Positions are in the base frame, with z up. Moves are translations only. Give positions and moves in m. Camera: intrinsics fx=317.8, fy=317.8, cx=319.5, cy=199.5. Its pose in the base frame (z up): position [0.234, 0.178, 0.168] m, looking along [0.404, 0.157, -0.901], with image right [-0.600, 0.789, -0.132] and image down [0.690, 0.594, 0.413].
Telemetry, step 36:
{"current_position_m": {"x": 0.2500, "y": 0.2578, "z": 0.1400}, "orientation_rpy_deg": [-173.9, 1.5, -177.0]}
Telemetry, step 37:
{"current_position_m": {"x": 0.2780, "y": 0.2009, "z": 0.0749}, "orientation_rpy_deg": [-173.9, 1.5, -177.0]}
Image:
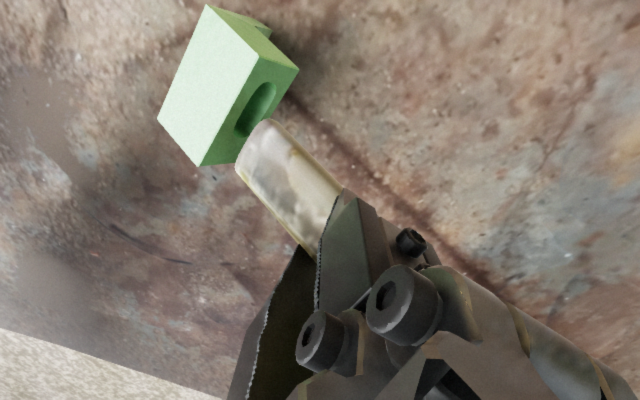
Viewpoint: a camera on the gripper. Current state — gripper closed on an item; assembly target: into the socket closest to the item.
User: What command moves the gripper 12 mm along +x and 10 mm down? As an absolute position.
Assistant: {"x": 0.2900, "y": 0.2009, "z": 0.0649}
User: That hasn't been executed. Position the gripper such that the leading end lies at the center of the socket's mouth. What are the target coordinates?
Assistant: {"x": 0.2716, "y": 0.1929, "z": 0.0637}
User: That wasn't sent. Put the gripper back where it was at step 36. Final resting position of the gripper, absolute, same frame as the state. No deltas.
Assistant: {"x": 0.2500, "y": 0.2578, "z": 0.1400}
